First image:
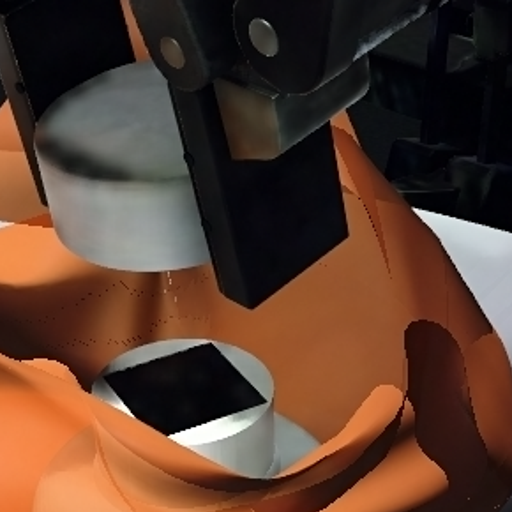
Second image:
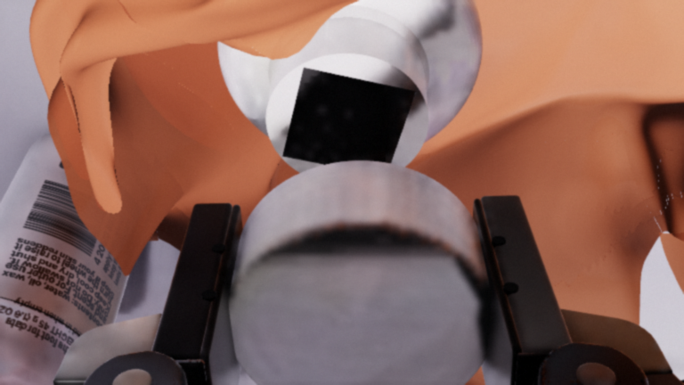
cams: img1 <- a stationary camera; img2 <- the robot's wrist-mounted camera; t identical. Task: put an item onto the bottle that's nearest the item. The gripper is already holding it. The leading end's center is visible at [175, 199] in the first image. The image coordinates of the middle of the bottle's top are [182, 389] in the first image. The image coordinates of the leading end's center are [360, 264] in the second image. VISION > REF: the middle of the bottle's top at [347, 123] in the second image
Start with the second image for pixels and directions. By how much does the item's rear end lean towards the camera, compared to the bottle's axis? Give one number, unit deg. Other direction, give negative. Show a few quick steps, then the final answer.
Leading end at [360, 264]
10 mm back along its center line: [360, 306]
If it were straight, that would be at [359, 312]
The difference has a component of 5.5 px closer to the camera
At about 4.39 px/mm, that's 5.5 / 4.39 = 1.3 mm
Its rear end leans asin(1.3 / 10) = 7° that way, so its leading end points farther from the camera
=> 7
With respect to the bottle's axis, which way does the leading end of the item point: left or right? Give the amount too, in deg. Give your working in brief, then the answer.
Leading end at [360, 264]
10 mm back along its center line: [360, 306]
If it were straight, that would be at [359, 312]
The difference has a component of 0.6 px right
At about 6.66 px/mm, that's 0.6 / 6.66 = 0.1 mm
Its rear end leans asin(0.1 / 10) = 1° that way, so its leading end points left
=> left, 1 degree
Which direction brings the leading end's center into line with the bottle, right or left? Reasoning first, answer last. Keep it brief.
Leading end at [360, 264], bottle at [347, 123]
Gap along the axis ≈ 33.8 mm
Pushed straight on, it lands at [361, 136]
Its miss has a component of 14.9 px right
Scale that way ≈ 5.26 px/mm
Offset = 14.9 / 5.26 = 2.8 mm
=> left
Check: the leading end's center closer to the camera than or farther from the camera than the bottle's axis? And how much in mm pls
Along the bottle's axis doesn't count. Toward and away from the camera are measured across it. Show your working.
The second image: leading end at [360, 264], bottle at [347, 123]
The first image: leading end at [175, 199], bottle at [182, 389]
Let g be the gap along the axis, d the offset away from the second image's camera, and s the offset to the right in the second image
s ≈ 2.8 mm
In the second image it looks 22.4 mm out along the axis: 0.59 g + 0.81 d - 0.01 s = 22.4
In the first image it looks 0.7 mm across the axis (right is positive): 0.8 d - 0.6 s = 0.7
Solving: g = 33.9 mm, d = 3.0 mm
=> farther, 3.0 mm
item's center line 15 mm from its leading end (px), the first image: [160, 115]
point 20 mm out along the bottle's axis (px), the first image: [176, 287]
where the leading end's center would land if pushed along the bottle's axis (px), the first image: [185, 375]
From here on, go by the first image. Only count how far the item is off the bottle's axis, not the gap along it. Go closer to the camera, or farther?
Closer.
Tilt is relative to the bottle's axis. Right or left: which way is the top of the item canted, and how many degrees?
Left, 6 degrees
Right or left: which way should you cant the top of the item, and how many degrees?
Right, 6 degrees
